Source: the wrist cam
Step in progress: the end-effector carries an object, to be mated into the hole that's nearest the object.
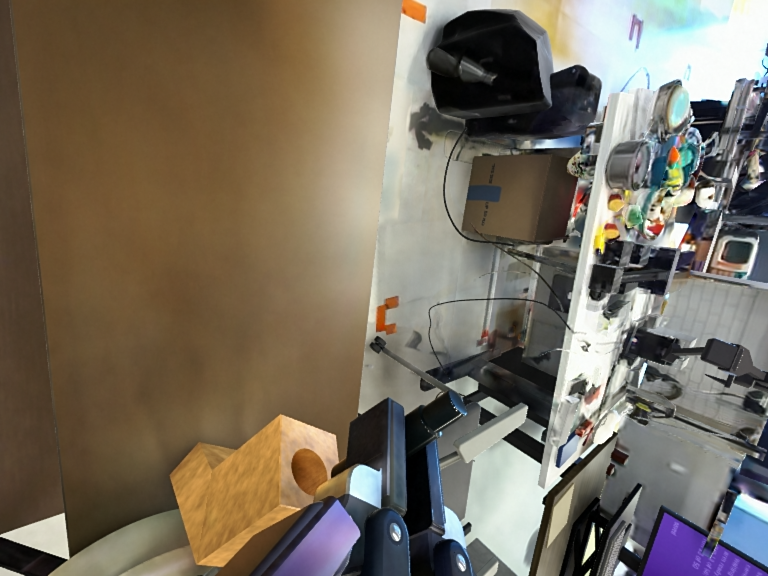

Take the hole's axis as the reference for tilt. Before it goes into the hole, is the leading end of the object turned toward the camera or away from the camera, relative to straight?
away
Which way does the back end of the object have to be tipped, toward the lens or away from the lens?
Away from the lens
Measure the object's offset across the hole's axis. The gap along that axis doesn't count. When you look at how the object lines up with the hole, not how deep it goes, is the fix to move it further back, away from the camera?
No
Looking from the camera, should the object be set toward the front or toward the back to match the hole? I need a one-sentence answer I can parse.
It should be set toward the front.
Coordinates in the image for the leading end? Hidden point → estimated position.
[342, 480]
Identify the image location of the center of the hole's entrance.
[310, 471]
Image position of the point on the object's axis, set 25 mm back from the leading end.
[389, 448]
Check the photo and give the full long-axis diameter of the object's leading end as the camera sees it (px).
34
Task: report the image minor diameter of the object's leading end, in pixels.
21
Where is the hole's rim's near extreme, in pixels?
[294, 480]
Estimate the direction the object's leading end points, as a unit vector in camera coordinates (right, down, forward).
[-0.72, 0.62, 0.31]
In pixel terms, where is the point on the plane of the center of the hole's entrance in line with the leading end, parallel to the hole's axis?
[329, 489]
